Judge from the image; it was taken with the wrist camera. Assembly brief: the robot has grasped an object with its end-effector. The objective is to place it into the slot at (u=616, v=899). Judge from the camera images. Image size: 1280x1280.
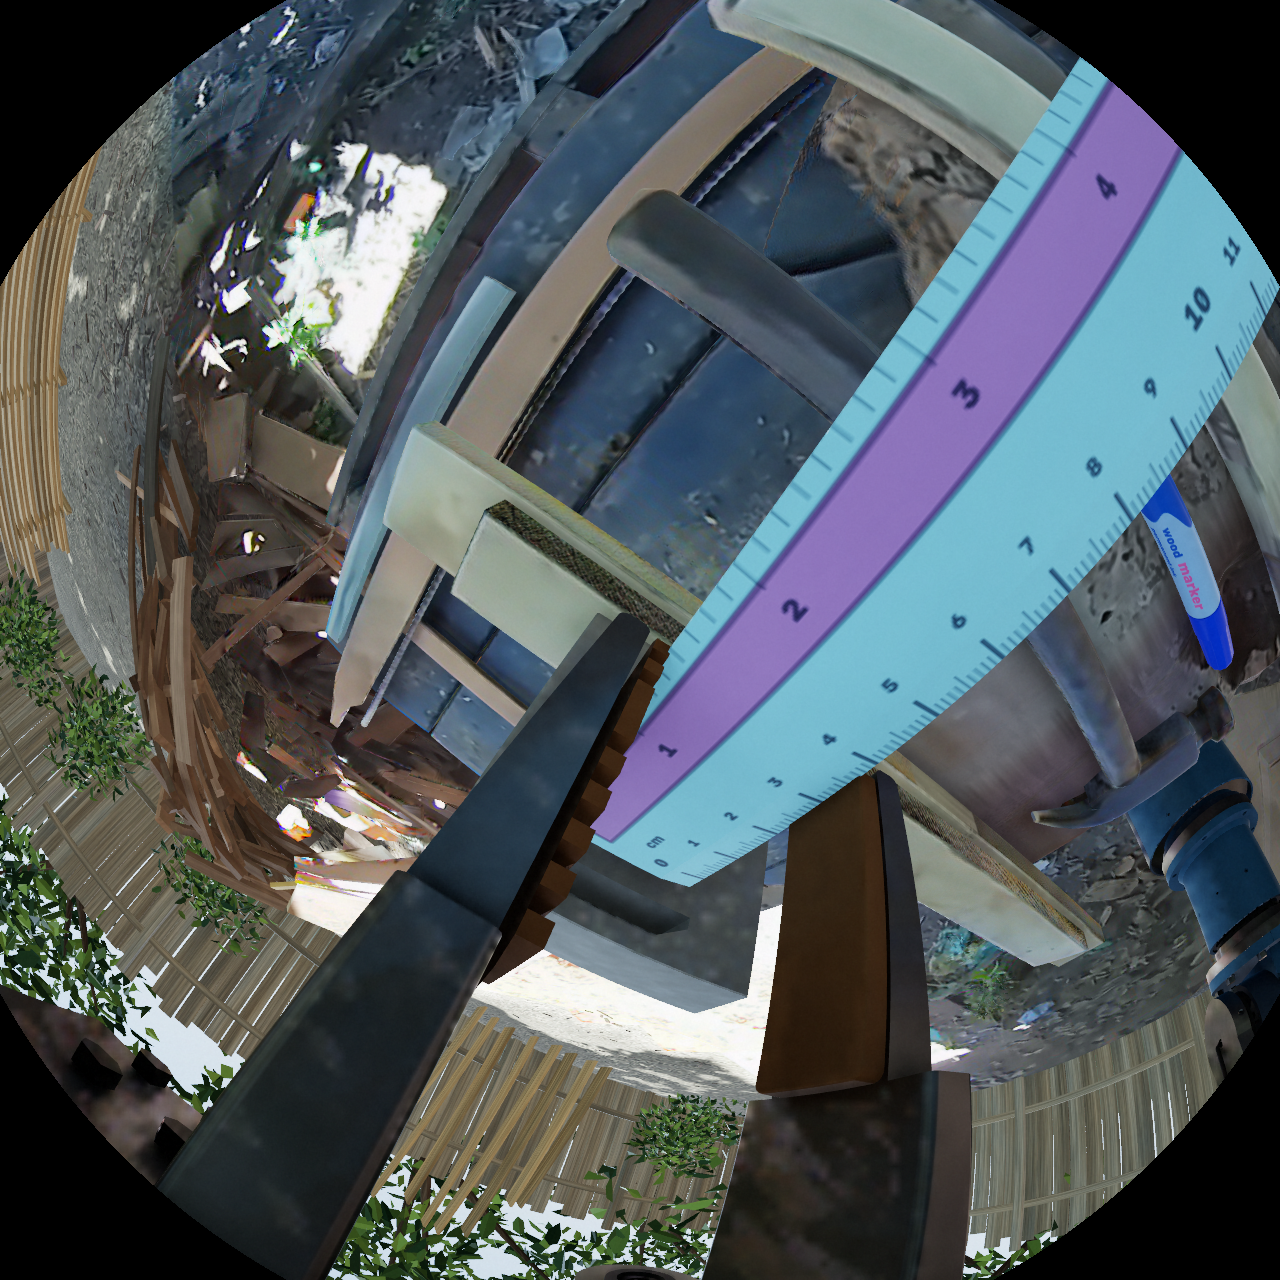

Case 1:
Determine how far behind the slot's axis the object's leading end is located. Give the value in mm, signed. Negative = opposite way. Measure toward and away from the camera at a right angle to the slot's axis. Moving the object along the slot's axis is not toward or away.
-5.2
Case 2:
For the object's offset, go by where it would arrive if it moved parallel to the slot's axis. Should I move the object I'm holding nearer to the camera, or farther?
I should move it farther.
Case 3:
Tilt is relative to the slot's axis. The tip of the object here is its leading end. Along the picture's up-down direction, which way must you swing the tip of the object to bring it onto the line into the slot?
Downward
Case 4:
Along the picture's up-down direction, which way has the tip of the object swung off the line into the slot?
Upward
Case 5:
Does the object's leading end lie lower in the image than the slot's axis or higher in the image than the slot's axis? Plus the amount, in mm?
6.6 mm higher
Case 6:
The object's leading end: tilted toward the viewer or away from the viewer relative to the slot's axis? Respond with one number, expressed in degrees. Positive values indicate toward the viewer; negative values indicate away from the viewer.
-4
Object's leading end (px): x=620, y=852
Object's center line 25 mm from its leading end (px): x=695, y=789
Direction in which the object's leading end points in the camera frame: [-0.44, 0.65, 0.62]
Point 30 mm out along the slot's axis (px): x=695, y=838
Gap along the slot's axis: 18.9 mm
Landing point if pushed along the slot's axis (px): x=579, y=888
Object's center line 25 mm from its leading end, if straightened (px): x=698, y=779
